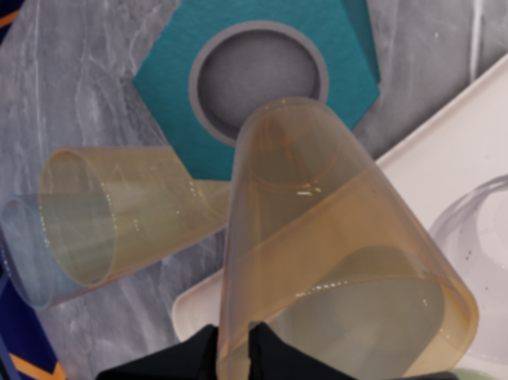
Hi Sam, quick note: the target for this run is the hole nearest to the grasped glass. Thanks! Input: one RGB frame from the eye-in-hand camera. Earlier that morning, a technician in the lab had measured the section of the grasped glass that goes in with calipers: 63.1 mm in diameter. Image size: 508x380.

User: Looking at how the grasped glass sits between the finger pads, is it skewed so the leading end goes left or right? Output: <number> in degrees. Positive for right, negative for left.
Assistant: -3

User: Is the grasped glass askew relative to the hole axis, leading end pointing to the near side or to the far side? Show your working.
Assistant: If it were straight, the grasped glass would be seen about 30° from end-on
It's seen about 31° from end-on
Its tail end leans 31 - 30 = 1° to the far side, so its leading end points to the near side
=> Near side

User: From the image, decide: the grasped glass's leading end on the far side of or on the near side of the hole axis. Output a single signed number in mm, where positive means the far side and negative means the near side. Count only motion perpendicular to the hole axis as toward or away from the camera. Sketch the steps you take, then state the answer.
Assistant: Leading end at x=291, y=145, hole at x=259, y=89
Gap along the axis ≈ 10.8 mm
Pushed straight in, it lands at x=288, y=135
Its miss has a component of 52.2 px to the far side
Scale that way ≈ 1.64 px/mm
Offset = 52.2 / 1.64 = 31.8 mm
=> 31.8

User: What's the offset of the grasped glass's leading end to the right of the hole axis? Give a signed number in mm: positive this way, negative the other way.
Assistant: 9.9
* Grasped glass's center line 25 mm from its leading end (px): x=298, y=170
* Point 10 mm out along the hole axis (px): x=260, y=96
